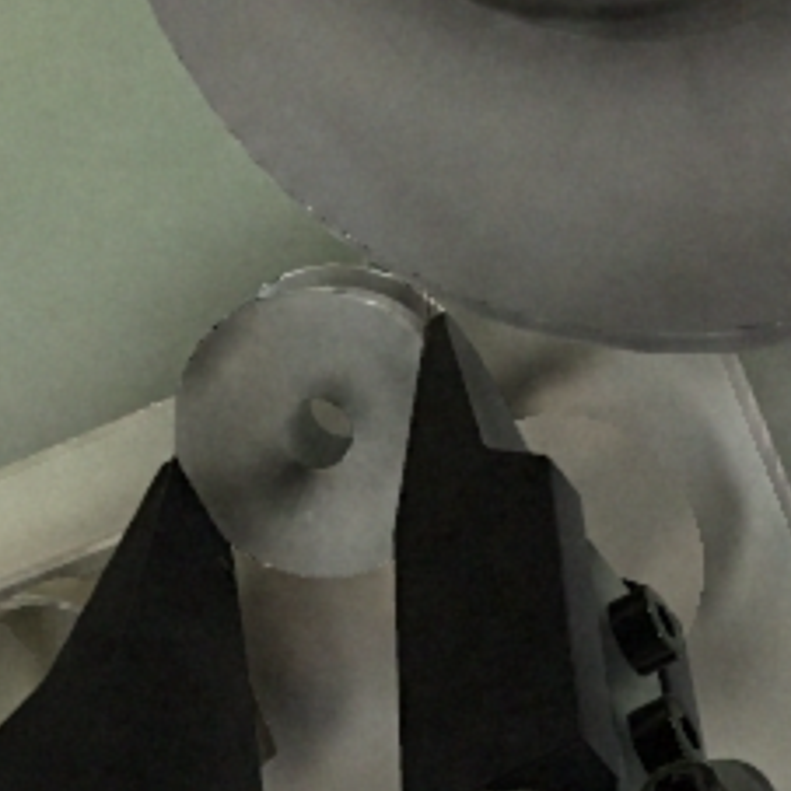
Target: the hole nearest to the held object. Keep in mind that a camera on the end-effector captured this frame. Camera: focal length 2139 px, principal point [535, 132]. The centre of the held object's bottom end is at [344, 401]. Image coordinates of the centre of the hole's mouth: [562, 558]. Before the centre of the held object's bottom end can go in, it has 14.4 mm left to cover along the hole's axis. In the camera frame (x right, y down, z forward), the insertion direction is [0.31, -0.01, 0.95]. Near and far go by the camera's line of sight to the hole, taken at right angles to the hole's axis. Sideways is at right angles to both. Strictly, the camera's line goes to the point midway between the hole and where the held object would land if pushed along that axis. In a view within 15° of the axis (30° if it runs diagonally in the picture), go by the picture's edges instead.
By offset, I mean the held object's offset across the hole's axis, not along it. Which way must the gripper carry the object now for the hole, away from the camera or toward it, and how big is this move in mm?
Toward the camera, 7 mm.

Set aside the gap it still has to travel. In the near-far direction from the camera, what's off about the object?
It's too far from the camera.

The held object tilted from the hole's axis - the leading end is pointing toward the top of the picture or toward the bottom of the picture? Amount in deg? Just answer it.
Up, 11.2 deg

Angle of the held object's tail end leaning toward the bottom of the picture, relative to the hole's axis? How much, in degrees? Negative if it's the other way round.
11.2

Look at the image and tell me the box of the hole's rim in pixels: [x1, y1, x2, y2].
[426, 413, 702, 704]

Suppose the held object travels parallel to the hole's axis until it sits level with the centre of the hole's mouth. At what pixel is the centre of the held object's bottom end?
[403, 382]

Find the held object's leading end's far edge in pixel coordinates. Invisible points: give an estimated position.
[226, 463]

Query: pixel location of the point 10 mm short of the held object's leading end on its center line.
[318, 432]

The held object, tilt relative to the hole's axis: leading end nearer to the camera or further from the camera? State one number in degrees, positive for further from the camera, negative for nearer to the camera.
5.5

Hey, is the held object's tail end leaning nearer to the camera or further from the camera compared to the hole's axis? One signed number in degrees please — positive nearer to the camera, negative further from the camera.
5.5
